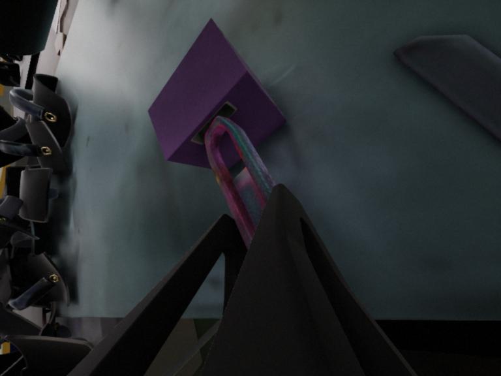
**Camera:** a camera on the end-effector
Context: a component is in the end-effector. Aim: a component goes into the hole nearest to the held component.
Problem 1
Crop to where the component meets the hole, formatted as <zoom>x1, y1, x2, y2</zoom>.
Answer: <zoom>110, 70, 280, 240</zoom>
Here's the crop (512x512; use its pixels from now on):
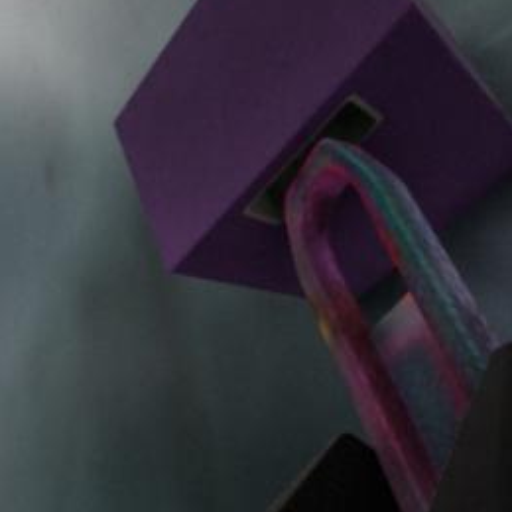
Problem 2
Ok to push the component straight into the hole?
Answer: No. Turn the component 14° clockwise, as seen from its rear end. Then guide it straight in.
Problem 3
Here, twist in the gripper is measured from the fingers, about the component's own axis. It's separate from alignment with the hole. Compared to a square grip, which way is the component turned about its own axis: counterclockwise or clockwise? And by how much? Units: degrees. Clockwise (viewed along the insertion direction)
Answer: 11° counterclockwise
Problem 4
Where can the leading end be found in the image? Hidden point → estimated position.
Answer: (316, 171)
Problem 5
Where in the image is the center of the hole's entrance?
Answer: (311, 166)
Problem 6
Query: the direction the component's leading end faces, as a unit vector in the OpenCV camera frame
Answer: [-0.44, -0.85, 0.30]
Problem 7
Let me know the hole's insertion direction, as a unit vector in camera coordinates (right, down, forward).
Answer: [-0.44, -0.85, 0.29]
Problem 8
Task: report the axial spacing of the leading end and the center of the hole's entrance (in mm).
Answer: 1.2
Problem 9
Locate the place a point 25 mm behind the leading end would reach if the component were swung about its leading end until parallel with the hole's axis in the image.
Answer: (372, 282)
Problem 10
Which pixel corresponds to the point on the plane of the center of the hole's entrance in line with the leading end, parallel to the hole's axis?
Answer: (313, 166)
